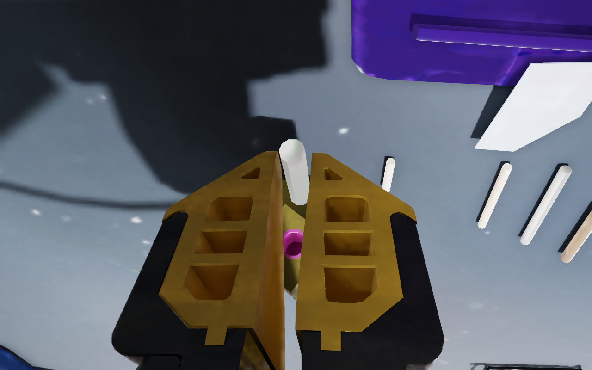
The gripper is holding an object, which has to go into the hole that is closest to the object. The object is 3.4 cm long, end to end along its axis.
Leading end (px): (300, 195)
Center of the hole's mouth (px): (293, 243)
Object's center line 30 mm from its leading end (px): (292, 156)
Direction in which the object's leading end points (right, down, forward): [0.08, 0.37, 0.93]
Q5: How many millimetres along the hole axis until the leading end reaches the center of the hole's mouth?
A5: Hard to tell when looking along the axis: roughly 11 to 30 mm. A side view would settle it.
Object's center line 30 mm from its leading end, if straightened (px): (295, 165)
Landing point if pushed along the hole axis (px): (304, 215)
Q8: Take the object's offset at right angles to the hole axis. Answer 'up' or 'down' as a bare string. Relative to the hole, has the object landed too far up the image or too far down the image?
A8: up
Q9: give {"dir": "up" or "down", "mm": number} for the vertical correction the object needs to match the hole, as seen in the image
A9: {"dir": "down", "mm": 10.7}
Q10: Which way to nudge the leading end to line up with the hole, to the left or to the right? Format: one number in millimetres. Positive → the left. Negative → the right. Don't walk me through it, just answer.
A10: 4.1
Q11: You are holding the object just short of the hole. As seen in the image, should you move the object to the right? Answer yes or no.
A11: No
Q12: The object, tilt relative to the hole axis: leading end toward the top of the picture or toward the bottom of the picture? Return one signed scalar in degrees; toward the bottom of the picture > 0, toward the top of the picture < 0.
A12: 5
